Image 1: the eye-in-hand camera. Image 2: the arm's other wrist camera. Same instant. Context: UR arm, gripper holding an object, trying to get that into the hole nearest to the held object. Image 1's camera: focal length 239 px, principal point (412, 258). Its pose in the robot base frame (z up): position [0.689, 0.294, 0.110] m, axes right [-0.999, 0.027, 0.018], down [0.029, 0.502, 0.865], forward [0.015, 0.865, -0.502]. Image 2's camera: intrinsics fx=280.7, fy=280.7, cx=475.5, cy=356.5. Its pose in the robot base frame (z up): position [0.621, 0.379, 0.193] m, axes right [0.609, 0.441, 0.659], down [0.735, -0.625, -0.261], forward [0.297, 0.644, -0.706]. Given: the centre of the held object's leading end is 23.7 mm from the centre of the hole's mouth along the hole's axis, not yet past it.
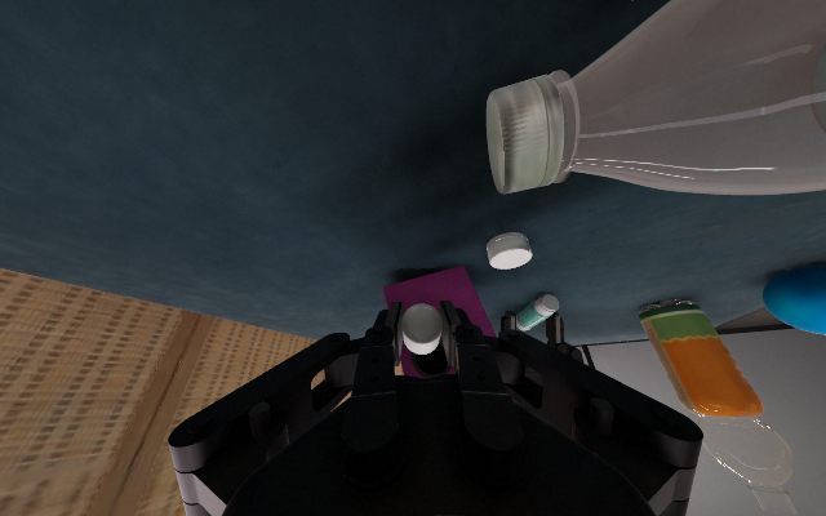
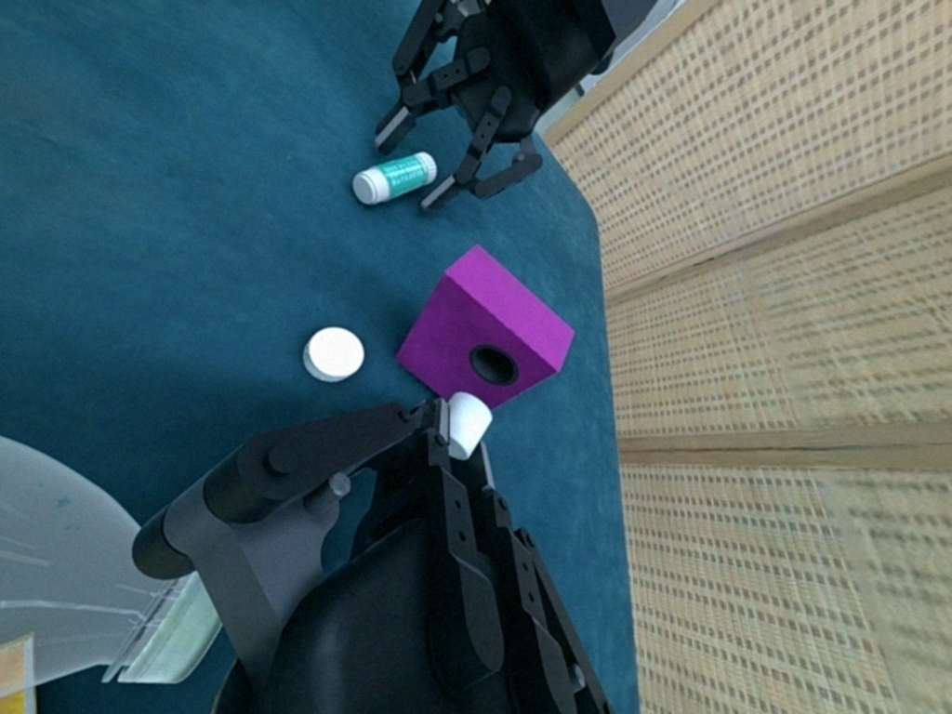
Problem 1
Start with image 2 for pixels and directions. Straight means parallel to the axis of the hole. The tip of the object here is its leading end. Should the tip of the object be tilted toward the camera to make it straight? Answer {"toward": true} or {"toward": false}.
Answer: {"toward": false}

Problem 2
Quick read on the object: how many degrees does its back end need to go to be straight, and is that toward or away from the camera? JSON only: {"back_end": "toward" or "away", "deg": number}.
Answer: {"back_end": "toward", "deg": 3.8}

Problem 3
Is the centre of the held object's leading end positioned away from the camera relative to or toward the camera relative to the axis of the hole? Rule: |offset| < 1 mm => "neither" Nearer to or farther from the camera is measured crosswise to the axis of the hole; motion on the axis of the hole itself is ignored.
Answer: Away

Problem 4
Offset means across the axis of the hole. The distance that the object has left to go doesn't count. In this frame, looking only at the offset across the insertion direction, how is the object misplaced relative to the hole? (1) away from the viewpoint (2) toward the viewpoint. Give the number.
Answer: 1

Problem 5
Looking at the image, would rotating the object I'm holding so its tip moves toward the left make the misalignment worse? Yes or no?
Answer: No

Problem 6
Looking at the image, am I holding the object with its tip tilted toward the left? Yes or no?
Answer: No
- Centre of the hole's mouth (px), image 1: (432, 355)
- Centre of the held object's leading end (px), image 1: (421, 335)
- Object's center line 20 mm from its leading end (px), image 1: (421, 325)
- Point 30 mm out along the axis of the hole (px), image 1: (434, 348)
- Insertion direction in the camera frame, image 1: [0.03, 0.50, 0.86]
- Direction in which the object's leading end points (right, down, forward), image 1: [0.02, 0.57, 0.82]
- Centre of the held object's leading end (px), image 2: (472, 408)
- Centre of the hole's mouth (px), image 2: (492, 366)
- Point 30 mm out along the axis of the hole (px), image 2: (469, 404)
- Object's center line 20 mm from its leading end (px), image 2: (452, 436)
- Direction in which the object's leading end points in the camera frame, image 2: [0.50, -0.64, 0.59]
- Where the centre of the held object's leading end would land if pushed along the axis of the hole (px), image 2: (489, 379)
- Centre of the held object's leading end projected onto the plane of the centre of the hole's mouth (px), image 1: (421, 342)

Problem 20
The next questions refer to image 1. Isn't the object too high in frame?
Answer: Yes

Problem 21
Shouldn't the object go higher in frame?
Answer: No
